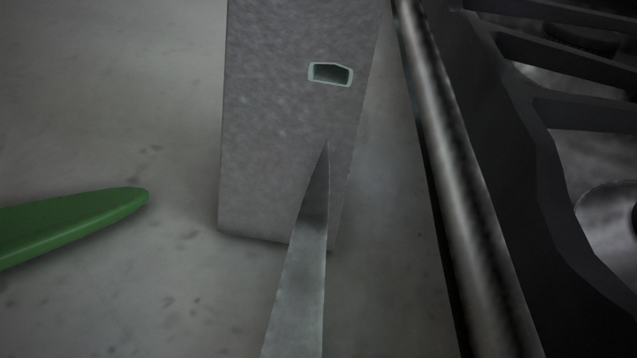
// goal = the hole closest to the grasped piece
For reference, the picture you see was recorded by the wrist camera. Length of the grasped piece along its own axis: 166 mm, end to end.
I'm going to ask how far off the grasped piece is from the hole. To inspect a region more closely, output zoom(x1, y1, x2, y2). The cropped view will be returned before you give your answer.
zoom(220, 50, 410, 240)
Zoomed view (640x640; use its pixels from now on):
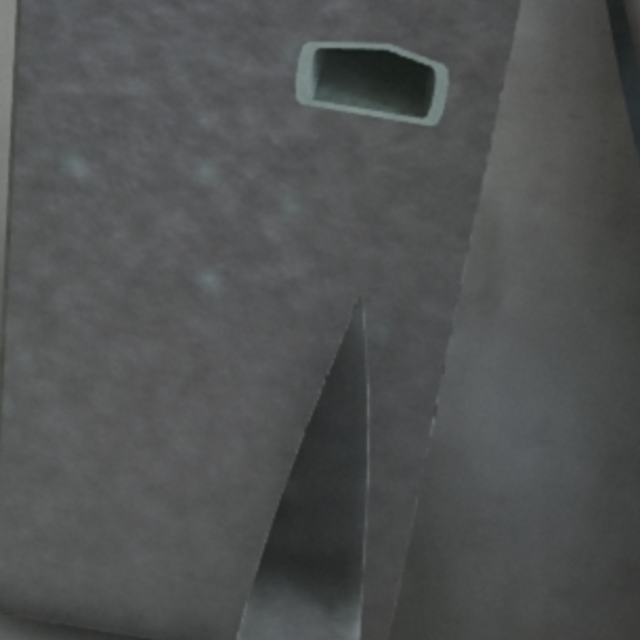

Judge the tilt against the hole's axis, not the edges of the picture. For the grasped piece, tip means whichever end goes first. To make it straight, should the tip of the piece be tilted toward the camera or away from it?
The tip should be tilted 2° away from the camera.

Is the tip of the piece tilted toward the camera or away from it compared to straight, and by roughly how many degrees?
Toward the camera, 2°

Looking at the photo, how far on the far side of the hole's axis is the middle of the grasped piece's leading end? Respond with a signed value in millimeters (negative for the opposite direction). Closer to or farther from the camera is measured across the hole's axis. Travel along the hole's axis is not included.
5.9

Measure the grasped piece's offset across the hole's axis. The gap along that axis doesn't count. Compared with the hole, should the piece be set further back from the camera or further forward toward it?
Further forward

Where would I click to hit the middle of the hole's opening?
[372, 78]

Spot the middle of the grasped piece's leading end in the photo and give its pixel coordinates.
[360, 299]

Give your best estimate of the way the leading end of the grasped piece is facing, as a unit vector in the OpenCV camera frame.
[0.09, -0.57, 0.82]

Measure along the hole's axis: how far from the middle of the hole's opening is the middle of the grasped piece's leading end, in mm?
21.5 mm

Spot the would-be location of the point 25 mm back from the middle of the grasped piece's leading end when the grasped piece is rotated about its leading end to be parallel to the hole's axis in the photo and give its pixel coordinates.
[322, 531]

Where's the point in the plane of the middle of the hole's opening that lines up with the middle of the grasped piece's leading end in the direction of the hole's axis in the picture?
[383, 157]

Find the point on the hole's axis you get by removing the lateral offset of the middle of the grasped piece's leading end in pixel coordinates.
[346, 212]

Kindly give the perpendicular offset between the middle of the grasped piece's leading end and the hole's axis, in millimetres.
6.2 mm
